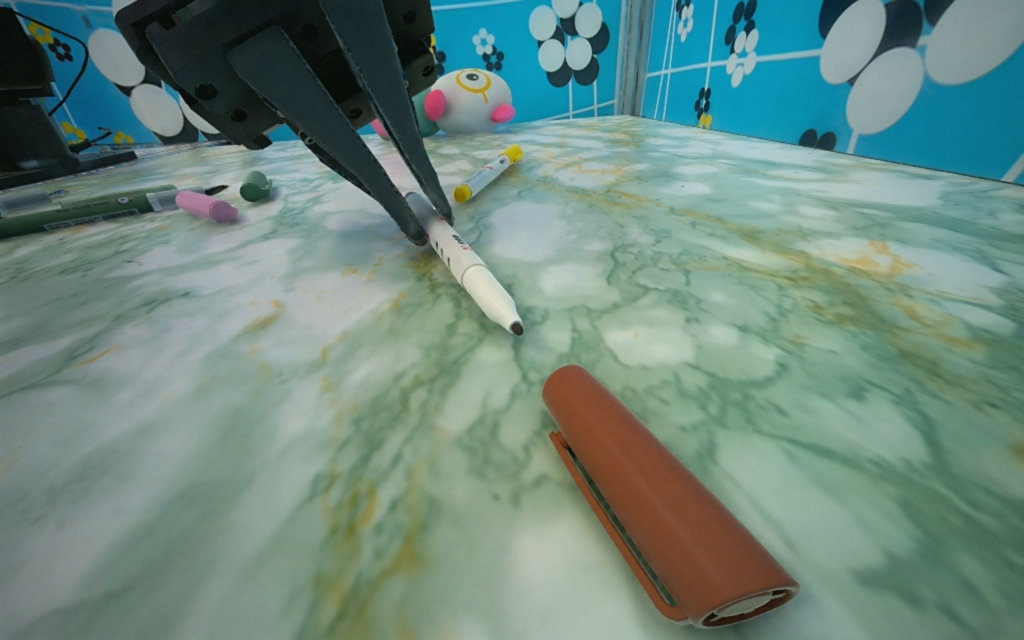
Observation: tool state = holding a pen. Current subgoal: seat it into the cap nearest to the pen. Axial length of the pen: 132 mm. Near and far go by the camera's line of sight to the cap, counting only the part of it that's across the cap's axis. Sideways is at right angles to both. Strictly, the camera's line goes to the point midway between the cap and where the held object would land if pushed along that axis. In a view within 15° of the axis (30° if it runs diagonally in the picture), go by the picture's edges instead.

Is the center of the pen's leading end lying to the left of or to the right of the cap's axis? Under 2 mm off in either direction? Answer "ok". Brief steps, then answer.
Leading end at (521, 333), cap at (565, 386)
Gap along the axis ≈ 20.8 mm
Pushed straight in, it lands at (563, 385)
Its miss has a component of 0.7 px left
Scale that way ≈ 5.15 px/mm
Offset = 0.7 / 5.15 = 0.1 mm
Answer: ok
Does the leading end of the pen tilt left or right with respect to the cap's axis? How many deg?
0°
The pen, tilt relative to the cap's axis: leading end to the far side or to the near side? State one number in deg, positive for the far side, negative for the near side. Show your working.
Leading end at (521, 333)
50 mm back along its center line: (459, 258)
If it were straight, that would be at (463, 263)
The difference has a component of 6.0 px to the near side
At about 2.72 px/mm, that's 6.0 / 2.72 = 2.2 mm
Its back end leans asin(2.2 / 50) = 3° that way, so its leading end points to the far side
Answer: 3
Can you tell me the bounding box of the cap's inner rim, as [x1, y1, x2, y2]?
[544, 366, 585, 405]
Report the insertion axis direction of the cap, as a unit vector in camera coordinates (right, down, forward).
[0.38, 0.46, -0.81]
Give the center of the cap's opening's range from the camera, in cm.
7.7 cm
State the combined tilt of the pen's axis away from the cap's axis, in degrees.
3°
